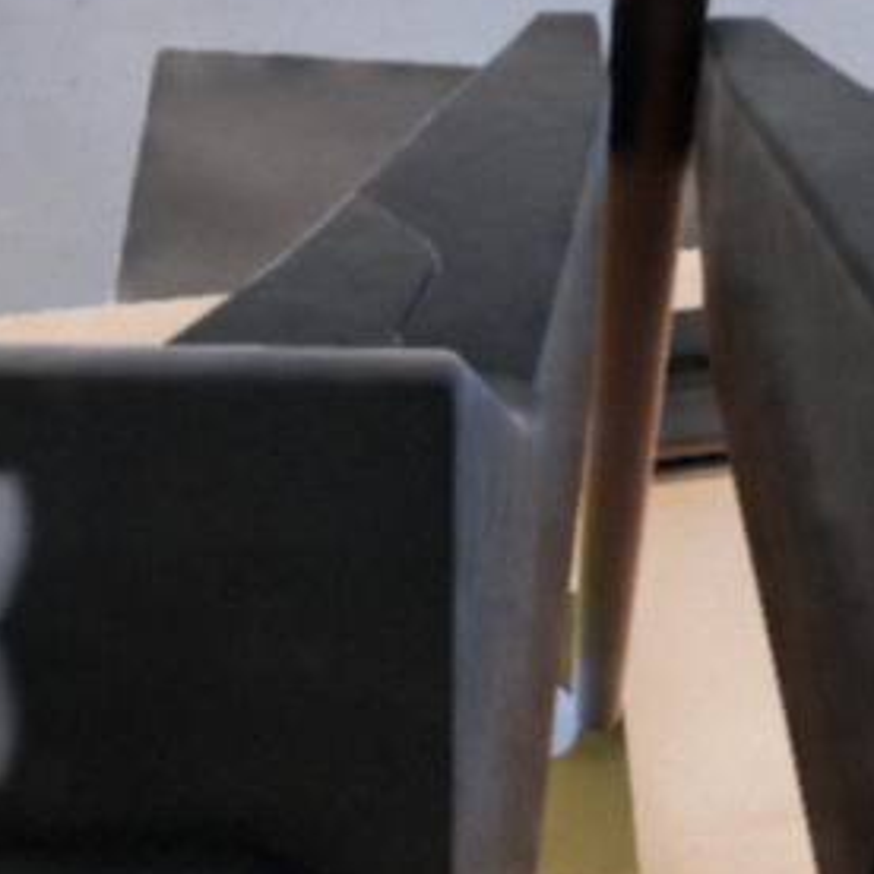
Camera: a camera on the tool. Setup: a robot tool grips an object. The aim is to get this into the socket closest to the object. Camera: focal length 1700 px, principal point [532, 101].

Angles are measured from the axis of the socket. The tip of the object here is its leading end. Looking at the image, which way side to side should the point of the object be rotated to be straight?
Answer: Right
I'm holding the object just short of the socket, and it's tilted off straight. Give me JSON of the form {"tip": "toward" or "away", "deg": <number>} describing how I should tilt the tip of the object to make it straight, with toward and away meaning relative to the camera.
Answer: {"tip": "toward", "deg": 1.9}
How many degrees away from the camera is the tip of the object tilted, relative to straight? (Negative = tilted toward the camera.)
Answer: 1.9°
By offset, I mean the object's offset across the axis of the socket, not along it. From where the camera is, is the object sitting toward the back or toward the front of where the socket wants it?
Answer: front
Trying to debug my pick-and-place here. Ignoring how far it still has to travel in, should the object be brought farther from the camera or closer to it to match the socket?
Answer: Farther
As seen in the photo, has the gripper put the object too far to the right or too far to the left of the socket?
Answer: It has put it too far to the right.
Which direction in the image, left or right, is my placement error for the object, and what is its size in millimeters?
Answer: Right, 6.2 mm
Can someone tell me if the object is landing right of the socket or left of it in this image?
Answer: It's landing right of it.
